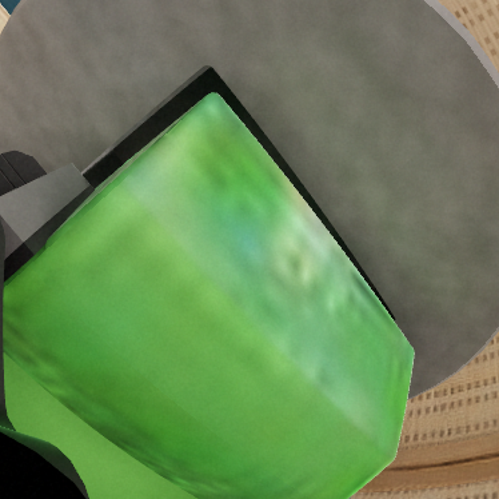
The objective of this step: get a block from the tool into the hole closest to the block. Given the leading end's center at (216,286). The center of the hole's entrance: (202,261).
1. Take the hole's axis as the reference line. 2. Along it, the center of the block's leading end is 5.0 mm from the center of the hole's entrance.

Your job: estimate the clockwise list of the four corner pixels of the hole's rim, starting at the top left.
(47,203), (208,62), (397,321), (198,363)
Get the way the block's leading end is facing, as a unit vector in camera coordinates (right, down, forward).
[0.45, -0.52, 0.73]
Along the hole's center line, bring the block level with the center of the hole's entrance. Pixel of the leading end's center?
(224,270)
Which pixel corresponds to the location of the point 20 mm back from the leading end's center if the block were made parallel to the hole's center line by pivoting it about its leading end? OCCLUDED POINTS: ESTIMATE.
(173,362)
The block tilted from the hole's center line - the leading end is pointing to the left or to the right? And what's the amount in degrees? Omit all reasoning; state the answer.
Right, 1.1 degrees
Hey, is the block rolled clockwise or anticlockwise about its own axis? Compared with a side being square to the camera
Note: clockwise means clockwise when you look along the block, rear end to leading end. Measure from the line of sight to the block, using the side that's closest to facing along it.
Clockwise
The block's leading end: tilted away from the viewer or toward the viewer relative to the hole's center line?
Toward
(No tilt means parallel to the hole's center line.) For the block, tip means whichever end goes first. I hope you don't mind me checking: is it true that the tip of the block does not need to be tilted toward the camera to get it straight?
Yes
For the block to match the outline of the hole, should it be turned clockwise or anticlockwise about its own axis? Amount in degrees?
Clockwise, 1.3 degrees
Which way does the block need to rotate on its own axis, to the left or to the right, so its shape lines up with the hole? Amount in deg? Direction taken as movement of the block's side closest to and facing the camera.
Right, 1.3 degrees
